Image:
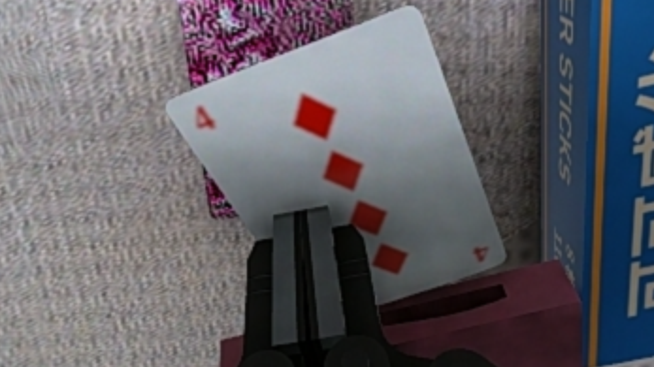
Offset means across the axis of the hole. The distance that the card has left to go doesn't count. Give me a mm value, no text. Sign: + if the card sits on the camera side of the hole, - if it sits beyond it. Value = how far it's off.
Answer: -2.5
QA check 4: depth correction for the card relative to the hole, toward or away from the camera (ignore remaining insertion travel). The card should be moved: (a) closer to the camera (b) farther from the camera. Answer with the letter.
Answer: a
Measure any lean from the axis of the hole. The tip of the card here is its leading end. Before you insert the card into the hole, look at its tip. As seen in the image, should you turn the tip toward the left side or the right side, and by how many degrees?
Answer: The left side, 8 degrees
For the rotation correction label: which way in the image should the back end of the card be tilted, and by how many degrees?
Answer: Right, 8°
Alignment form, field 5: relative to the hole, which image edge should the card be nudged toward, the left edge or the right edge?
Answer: Left edge
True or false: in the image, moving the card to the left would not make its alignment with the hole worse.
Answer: True
